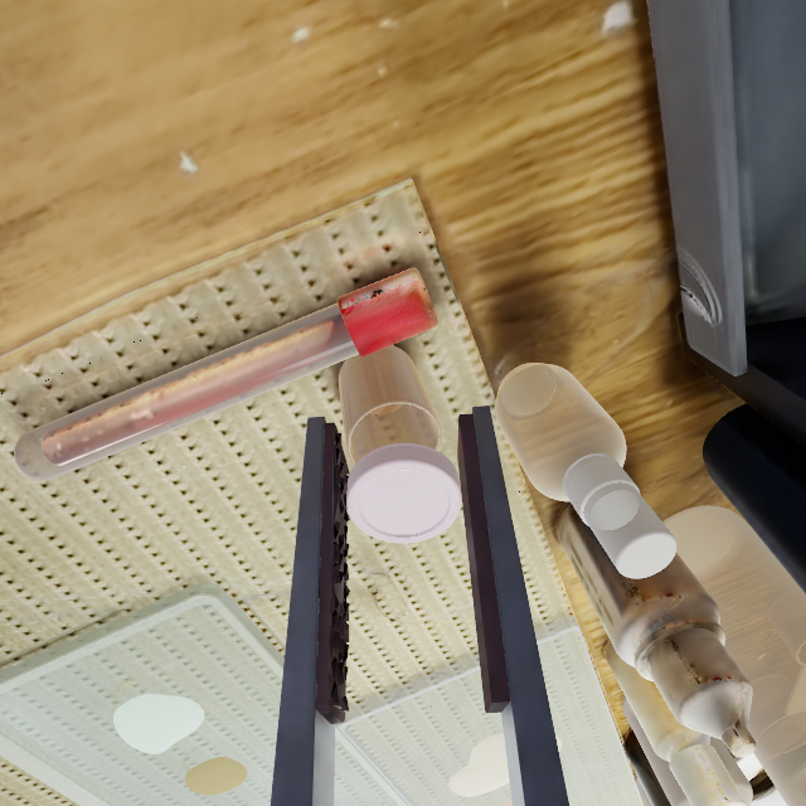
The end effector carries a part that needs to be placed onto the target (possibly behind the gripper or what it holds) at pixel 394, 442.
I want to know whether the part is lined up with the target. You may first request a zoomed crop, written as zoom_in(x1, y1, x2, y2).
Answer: zoom_in(270, 340, 500, 570)
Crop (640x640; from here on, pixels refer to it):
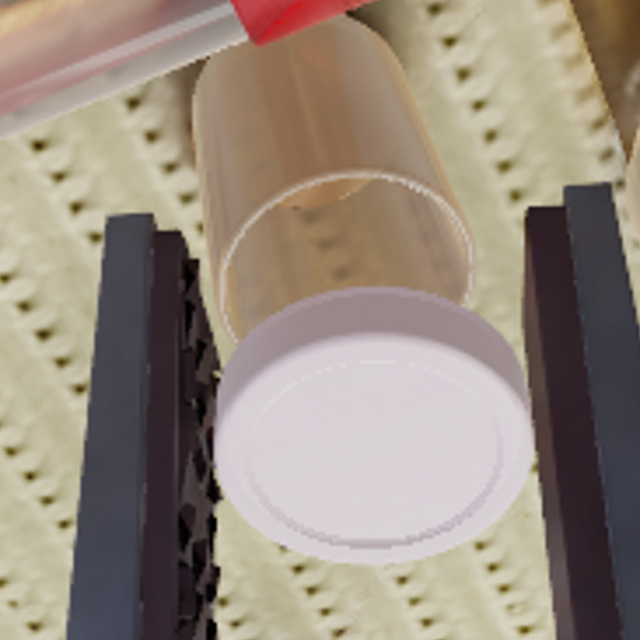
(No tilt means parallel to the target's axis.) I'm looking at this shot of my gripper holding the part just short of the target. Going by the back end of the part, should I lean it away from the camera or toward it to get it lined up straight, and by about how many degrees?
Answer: Toward the camera, 3°
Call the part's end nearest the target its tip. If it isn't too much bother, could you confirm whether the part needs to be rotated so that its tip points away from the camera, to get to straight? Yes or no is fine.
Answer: Yes
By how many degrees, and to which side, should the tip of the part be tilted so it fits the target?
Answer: 10° to the left
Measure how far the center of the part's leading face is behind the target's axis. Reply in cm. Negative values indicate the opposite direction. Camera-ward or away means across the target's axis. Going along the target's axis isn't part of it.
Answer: 0.4
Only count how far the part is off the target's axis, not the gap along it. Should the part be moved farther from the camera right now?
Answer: No
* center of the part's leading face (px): (372, 405)
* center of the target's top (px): (347, 284)
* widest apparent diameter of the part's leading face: 311 px
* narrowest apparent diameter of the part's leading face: 229 px
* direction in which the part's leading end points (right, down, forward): [-0.01, -0.58, 0.82]
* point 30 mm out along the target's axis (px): (420, 543)
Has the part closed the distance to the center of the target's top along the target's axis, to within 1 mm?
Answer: no
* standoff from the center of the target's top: 1.0 cm
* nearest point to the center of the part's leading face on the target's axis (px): (369, 361)
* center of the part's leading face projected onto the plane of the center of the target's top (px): (350, 326)
